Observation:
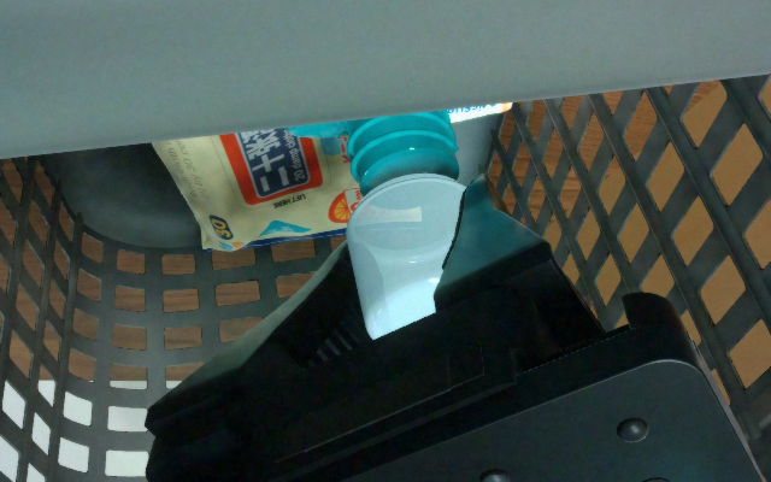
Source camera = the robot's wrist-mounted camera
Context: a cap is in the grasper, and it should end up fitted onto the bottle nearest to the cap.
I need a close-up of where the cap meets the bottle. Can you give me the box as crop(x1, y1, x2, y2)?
crop(300, 110, 570, 380)
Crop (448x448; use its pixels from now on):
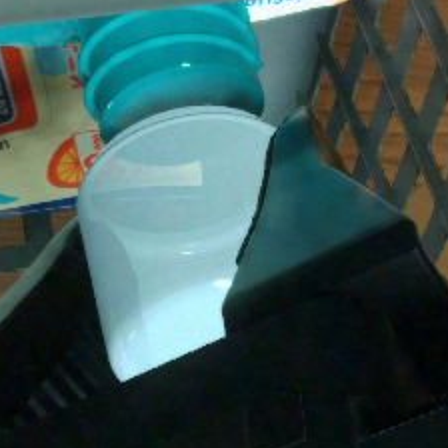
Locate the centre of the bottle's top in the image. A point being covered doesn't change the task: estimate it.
(183, 122)
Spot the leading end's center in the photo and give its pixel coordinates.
(185, 172)
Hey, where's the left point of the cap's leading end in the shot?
(89, 196)
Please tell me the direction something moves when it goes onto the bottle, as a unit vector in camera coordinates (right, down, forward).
[-0.18, -0.84, 0.51]
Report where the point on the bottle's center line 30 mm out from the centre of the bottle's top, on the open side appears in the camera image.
(225, 289)
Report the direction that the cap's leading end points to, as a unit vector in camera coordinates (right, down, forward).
[-0.17, -0.79, 0.60]
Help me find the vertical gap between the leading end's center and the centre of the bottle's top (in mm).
9 mm
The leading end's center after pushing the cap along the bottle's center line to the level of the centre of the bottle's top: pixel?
(173, 125)
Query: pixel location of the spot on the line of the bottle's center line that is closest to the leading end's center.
(195, 169)
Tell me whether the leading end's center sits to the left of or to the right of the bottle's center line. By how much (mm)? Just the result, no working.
left, 2 mm
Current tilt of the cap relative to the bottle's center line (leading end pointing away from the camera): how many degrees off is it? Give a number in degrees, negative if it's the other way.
+6
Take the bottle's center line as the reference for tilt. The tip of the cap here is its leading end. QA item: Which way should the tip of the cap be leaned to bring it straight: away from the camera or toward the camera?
The tip should be leaned 6° toward the camera.
